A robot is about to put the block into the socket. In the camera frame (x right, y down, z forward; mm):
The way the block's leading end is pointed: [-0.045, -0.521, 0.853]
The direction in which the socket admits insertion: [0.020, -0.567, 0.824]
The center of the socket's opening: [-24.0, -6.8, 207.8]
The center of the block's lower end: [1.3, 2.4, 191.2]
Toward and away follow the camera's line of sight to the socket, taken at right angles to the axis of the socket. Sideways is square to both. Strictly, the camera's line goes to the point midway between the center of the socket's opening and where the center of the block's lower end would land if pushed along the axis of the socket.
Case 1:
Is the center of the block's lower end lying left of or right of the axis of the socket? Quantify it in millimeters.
right, 25 mm

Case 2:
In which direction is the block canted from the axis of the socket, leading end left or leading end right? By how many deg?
left, 3 deg

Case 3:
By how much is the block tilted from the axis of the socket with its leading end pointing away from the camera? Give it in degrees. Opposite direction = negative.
4

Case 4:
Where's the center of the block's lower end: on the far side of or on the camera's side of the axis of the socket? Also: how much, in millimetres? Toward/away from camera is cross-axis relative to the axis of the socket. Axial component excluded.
camera's side, 5 mm
